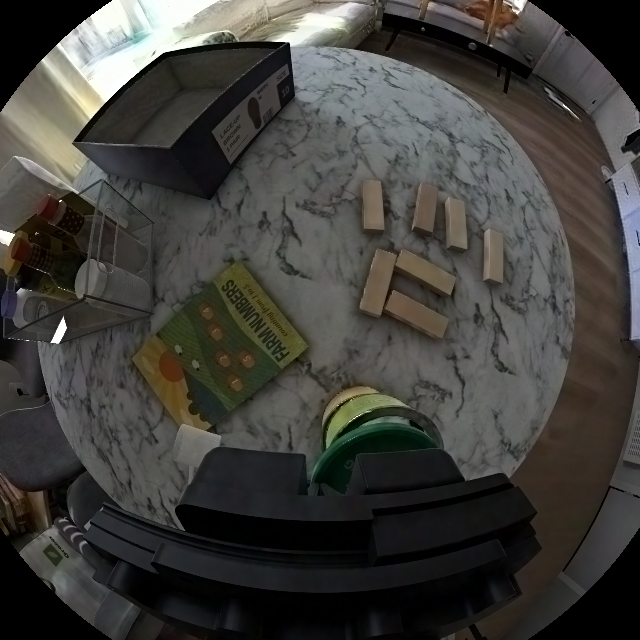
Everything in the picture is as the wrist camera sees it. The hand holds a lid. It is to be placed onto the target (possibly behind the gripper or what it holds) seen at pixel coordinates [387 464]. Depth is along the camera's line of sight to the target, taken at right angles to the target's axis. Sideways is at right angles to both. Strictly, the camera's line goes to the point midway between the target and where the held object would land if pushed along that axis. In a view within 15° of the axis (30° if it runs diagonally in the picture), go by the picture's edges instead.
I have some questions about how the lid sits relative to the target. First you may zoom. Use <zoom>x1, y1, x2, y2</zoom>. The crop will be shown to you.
<zoom>300, 370, 530, 600</zoom>
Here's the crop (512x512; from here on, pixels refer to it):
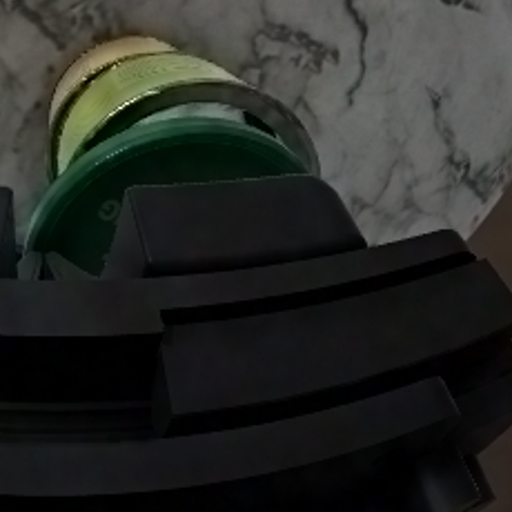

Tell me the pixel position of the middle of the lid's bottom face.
(178, 256)

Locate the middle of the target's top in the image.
(195, 211)

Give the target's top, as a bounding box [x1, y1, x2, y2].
[57, 79, 319, 322]

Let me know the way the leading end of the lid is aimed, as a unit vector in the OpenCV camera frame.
[0.00, 0.09, 1.00]

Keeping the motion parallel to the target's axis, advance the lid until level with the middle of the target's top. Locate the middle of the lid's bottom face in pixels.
(169, 235)

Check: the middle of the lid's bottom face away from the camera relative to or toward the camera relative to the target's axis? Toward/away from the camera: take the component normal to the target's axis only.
away

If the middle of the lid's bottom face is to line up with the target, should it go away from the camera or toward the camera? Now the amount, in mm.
toward, 4 mm

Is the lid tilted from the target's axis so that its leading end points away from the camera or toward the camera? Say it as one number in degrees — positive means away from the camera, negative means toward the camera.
-3

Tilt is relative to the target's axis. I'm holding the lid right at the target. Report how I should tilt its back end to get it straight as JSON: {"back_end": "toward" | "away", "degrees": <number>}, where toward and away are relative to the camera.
{"back_end": "toward", "degrees": 3}

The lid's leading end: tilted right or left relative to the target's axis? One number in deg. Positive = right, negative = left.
0

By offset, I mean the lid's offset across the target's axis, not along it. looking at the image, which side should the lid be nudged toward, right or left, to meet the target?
right

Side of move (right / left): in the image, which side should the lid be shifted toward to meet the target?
Right
